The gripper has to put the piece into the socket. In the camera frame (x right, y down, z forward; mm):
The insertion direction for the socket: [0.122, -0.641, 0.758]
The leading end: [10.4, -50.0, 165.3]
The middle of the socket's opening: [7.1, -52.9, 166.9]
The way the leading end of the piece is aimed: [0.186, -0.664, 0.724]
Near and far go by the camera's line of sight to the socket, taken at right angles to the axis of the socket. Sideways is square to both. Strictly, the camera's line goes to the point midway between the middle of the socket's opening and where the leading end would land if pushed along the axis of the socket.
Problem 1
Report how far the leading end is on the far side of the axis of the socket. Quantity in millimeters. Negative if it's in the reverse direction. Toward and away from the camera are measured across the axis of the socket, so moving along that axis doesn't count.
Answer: 0.7
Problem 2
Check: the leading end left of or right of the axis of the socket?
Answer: Right
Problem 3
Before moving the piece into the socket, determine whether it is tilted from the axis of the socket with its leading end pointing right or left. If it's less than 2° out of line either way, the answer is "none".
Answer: Right
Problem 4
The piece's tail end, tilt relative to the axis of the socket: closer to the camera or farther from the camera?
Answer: Farther
